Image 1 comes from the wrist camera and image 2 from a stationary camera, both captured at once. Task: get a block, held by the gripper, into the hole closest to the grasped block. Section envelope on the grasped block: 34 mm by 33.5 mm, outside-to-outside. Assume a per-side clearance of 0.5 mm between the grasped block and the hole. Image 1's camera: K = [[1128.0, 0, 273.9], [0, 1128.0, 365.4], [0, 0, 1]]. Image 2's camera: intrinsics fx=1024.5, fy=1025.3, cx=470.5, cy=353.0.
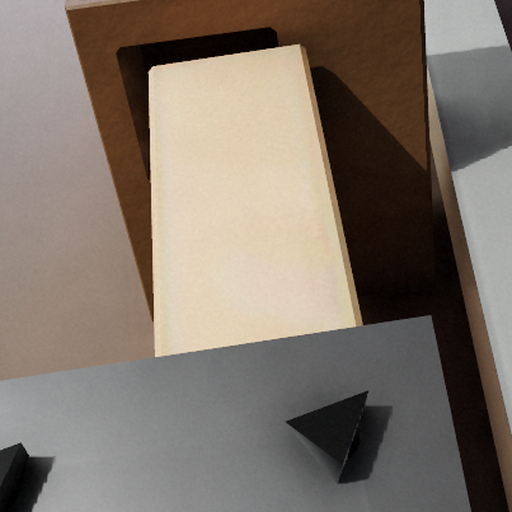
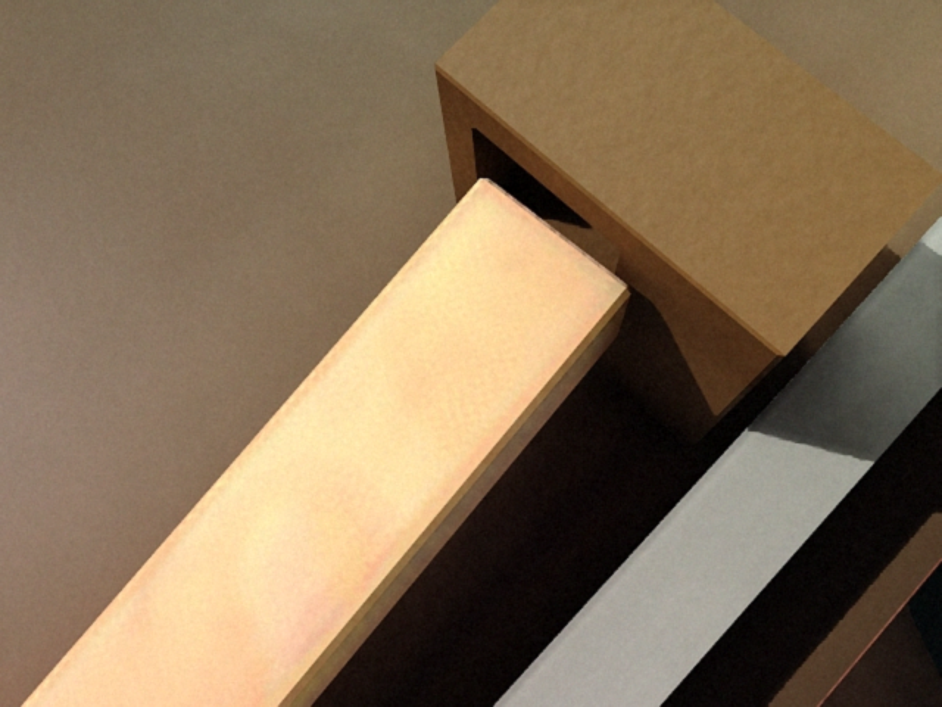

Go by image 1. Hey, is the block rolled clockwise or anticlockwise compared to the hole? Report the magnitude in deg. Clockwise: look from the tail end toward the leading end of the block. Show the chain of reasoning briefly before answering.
Across its leading end, its midline runs from x=162, y=132 to x=312, y=109
Matched to the hole, that would run from x=162, y=133 to x=311, y=108
So it's rolled about 1° clockwise
Final answer: clockwise, 1°
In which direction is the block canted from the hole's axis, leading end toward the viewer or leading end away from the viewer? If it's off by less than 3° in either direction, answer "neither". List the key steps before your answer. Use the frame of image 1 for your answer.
If it were straight, the block would be seen about 32° from end-on
It's seen about 34° from end-on
Its tail end leans 34 - 32 = 2° away from the viewer, so its leading end points toward the viewer
Final answer: neither
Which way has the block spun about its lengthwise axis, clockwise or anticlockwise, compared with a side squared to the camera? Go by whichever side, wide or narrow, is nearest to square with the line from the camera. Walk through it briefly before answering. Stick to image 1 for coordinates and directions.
Across its leading end, its midline runs from x=162, y=132 to x=312, y=109
Square to the camera, that would run from x=161, y=129 to x=312, y=112
So it's rolled about 2° anticlockwise
Final answer: anticlockwise
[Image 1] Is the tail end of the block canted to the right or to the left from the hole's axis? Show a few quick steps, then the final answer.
Leading end at x=237, y=121
50 mm back along its center line: x=254, y=270
If it were straight, that would be at x=238, y=263
The difference has a component of 16.2 px to the right
At about 5.26 px/mm, that's 16.2 / 5.26 = 3.1 mm
Its tail end leans asin(3.1 / 50) = 4° that way, so its leading end points to the left
Final answer: right
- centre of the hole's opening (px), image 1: x=208, y=109
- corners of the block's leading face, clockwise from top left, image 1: x=147, y=65, x=304, y=41, x=318, y=171, x=175, y=192
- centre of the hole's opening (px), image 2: x=542, y=224
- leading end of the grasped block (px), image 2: x=555, y=258
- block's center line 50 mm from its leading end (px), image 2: x=382, y=463
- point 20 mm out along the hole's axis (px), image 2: x=469, y=299
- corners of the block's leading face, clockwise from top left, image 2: x=482, y=172, x=634, y=288, x=619, y=334, x=491, y=234
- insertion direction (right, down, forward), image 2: [0.69, -0.71, 0.15]
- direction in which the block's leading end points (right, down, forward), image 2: [0.64, -0.76, 0.12]
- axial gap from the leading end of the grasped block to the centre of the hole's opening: 2.8 mm
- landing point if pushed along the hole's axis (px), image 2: x=565, y=248
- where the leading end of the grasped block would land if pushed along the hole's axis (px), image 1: x=237, y=114
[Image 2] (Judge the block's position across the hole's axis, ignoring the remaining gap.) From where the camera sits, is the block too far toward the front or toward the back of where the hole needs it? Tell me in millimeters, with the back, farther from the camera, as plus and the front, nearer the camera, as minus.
+0.8 mm
